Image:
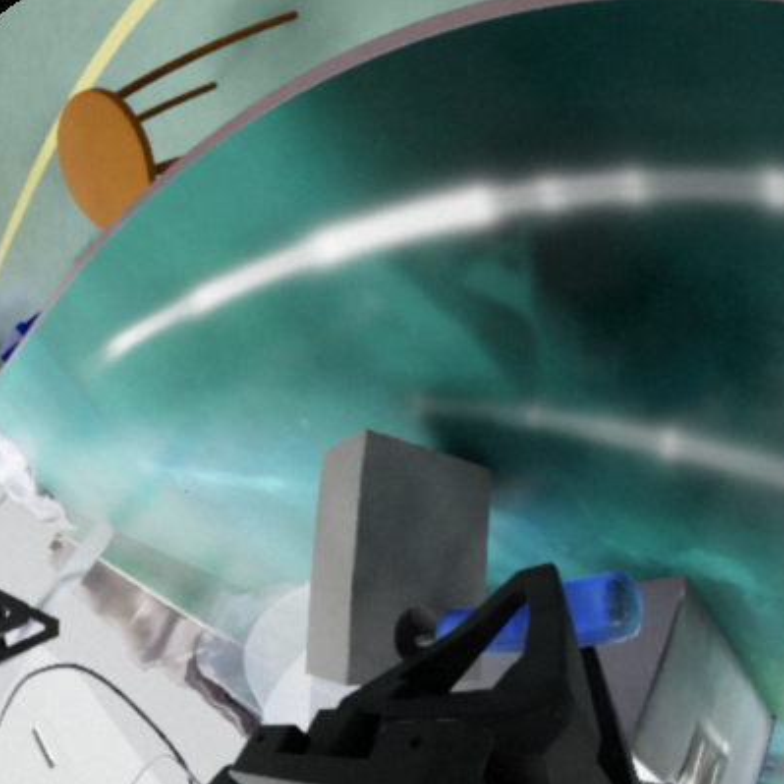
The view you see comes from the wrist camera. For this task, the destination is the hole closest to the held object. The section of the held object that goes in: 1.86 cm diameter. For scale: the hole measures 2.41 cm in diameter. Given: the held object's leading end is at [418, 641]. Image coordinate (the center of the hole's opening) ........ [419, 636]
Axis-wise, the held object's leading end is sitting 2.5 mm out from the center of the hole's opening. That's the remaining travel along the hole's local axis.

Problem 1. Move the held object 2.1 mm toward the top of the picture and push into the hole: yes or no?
No. Swing the held object's rear end 11 degrees toward the bottom of the picture and 10 degrees to the near side, pivoting on its leading end. Then make that move, and guide it straight in.

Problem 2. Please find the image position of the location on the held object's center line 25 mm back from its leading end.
[469, 632]

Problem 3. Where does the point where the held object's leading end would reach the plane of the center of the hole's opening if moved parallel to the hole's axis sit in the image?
[414, 640]
